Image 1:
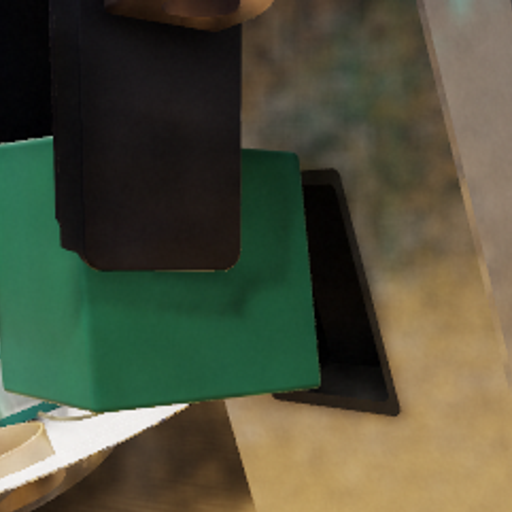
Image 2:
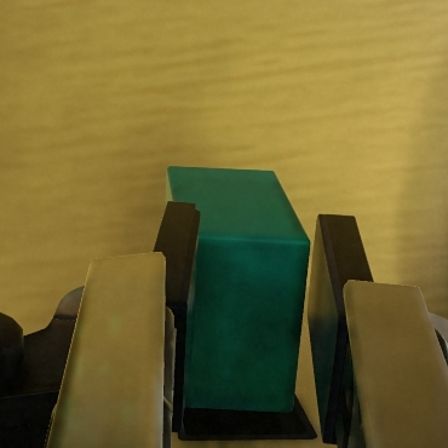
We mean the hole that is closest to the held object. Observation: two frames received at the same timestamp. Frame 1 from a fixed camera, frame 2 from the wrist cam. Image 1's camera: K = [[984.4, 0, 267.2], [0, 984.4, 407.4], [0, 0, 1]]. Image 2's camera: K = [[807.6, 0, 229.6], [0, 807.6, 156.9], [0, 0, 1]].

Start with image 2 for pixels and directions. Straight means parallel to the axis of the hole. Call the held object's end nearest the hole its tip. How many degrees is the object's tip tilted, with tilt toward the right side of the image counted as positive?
-3°
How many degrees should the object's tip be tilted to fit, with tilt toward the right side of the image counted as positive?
3°
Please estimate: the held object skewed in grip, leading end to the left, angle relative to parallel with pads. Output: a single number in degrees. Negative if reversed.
-2
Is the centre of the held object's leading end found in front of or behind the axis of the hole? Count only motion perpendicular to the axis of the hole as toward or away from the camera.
in front
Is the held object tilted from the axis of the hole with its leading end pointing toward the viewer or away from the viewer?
away
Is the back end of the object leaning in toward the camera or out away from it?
toward
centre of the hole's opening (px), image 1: [302, 293]
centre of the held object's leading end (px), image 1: [257, 268]
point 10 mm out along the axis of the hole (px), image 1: [256, 309]
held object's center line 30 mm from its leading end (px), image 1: [68, 264]
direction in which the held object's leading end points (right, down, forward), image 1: [0.74, -0.08, 0.67]
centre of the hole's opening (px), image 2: [234, 398]
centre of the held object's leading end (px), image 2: [221, 360]
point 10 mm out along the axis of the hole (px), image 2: [232, 351]
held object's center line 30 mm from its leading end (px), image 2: [226, 221]
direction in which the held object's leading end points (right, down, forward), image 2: [-0.03, 0.93, 0.36]
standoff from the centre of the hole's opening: 1.07 cm
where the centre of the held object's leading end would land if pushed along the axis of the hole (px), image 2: [222, 411]
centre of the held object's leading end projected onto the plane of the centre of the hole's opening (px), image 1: [307, 253]
